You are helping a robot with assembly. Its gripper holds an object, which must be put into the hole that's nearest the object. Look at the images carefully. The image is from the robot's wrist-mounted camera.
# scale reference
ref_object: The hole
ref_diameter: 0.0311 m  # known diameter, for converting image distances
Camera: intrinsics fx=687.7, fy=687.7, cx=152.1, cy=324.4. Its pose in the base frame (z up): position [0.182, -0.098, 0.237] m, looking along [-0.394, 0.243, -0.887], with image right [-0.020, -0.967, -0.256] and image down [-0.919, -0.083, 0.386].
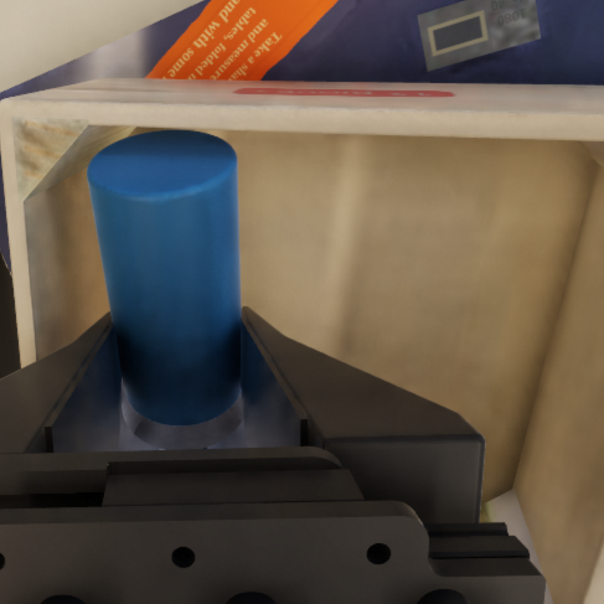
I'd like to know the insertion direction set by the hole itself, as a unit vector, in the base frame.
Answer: [-0.94, 0.00, -0.33]
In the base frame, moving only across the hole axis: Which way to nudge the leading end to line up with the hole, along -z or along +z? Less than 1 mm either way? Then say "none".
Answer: +z
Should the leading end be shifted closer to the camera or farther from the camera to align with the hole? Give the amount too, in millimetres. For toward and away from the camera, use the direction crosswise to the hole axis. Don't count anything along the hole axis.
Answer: closer, 3.1 mm
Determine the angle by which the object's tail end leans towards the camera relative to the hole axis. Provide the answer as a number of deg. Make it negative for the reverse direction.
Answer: -4
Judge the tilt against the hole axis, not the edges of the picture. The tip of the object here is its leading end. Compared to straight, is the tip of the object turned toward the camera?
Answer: Yes
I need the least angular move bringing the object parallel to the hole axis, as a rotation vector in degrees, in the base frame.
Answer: [0, -4, -1]
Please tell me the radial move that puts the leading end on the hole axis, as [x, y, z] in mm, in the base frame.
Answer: [-1.0, -0.6, 2.8]
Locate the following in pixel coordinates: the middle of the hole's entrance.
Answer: [184, 400]
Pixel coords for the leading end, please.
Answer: [183, 384]
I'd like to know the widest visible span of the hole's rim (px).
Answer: 126 px
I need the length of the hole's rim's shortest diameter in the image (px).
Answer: 95 px
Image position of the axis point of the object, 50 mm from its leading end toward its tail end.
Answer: [165, 205]
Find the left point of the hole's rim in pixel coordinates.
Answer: [121, 406]
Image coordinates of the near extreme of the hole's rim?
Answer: [189, 450]
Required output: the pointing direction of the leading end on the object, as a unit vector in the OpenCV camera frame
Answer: [0.10, 0.78, 0.62]
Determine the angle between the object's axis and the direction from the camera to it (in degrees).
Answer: 47°
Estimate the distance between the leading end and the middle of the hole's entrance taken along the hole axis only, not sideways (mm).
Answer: 2.4 mm
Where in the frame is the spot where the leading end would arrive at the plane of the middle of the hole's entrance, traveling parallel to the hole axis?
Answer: [184, 390]
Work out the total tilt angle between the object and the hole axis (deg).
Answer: 4°
